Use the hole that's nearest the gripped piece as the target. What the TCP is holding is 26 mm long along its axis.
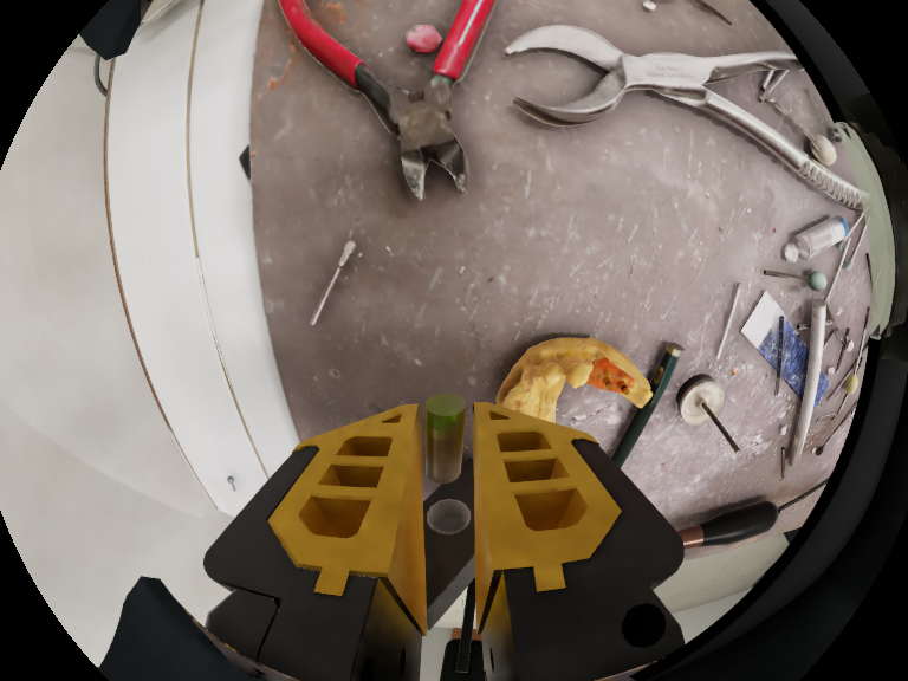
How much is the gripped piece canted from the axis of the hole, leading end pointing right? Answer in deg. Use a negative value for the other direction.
0

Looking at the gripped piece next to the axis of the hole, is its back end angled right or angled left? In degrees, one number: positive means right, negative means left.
0

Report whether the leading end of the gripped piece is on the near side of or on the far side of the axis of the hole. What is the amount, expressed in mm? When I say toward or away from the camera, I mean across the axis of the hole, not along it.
Near side, 4.3 mm

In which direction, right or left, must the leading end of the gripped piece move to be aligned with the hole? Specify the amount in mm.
Right, 2.6 mm

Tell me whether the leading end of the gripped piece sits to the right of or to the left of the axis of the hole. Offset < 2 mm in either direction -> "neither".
Left

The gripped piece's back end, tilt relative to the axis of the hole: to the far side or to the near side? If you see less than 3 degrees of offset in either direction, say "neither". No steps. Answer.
neither
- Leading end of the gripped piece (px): [443, 470]
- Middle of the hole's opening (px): [448, 516]
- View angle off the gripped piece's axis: 44 degrees
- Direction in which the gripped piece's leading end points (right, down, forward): [-0.04, 0.92, 0.39]
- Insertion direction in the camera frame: [-0.04, 0.91, 0.41]
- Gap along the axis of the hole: 31.4 mm
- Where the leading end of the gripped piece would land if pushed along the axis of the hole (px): [441, 524]
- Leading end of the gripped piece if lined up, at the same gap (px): [451, 462]
